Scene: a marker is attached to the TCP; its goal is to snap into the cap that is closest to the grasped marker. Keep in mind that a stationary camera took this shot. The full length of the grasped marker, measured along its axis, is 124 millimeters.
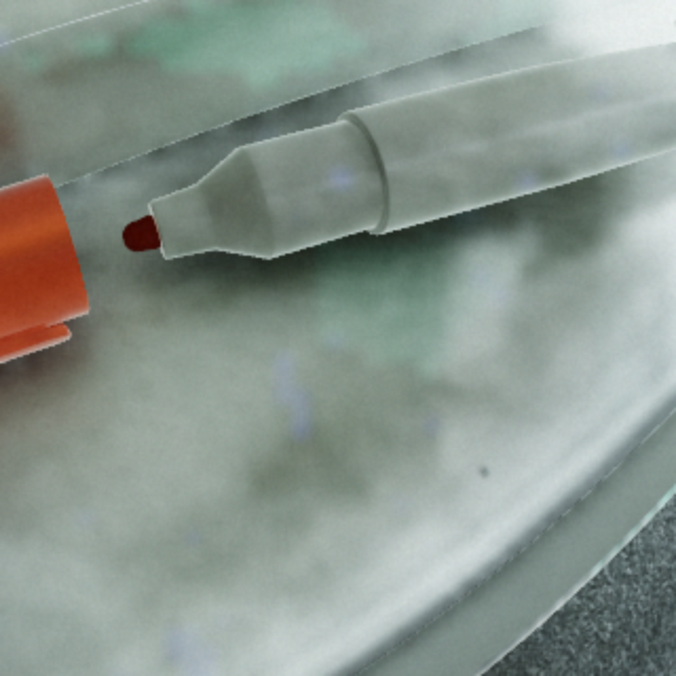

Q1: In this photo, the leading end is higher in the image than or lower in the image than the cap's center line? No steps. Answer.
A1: Lower

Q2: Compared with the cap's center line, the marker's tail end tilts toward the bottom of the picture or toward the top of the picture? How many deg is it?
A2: Down, 1.1 degrees

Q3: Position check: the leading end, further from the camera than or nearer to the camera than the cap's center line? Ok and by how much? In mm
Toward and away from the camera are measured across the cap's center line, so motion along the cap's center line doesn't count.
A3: Unclear from this view: somewhere between 1.0 mm nearer and 11.0 mm further. I'd look again from closer, or from another side.

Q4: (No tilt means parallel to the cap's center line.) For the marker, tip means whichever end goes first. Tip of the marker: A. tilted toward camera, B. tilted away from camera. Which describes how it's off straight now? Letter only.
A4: B

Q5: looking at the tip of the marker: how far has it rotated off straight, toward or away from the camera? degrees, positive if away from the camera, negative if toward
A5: +7.8°
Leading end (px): (123,240)
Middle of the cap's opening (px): (66,243)
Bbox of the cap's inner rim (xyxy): [47, 182, 86, 304]
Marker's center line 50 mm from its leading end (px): (489,140)
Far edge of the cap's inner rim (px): (61,245)
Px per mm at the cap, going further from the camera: 0.8
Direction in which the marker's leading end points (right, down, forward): [-0.93, 0.28, -0.22]
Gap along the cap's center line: 6.8 mm
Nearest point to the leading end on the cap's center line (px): (123,225)
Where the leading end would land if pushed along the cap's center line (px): (68,258)
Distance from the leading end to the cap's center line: 3.4 mm
